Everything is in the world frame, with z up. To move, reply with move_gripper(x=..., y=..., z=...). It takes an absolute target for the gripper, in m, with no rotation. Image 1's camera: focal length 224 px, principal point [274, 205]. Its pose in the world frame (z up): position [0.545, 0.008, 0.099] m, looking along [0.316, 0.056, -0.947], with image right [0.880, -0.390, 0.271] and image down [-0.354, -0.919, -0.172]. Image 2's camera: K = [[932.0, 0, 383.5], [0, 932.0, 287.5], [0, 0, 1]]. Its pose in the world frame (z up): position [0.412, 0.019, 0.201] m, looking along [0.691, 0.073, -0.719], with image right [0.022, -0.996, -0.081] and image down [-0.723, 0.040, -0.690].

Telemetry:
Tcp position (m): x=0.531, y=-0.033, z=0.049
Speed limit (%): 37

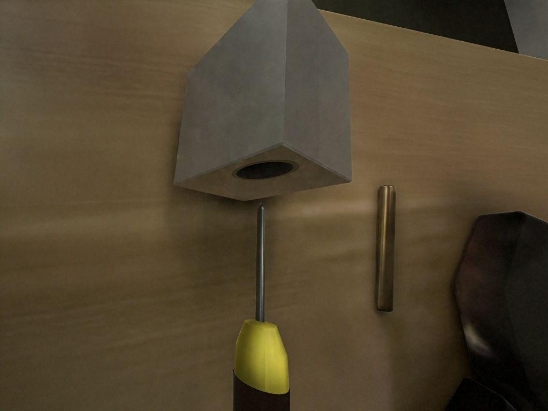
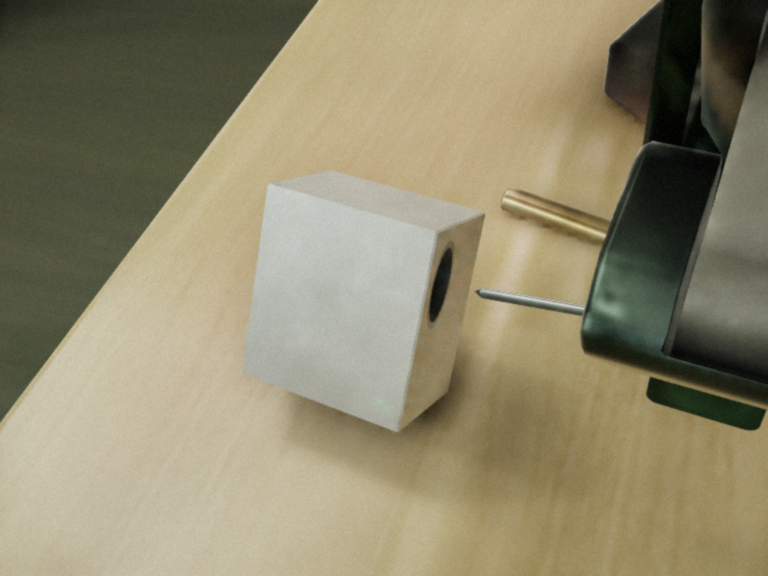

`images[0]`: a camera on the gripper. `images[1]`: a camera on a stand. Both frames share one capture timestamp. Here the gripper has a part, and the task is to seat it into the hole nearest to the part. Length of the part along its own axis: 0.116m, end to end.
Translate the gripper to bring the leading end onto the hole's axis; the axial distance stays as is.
move_gripper(x=0.532, y=-0.033, z=0.047)

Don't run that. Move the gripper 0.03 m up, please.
move_gripper(x=0.531, y=-0.033, z=0.079)
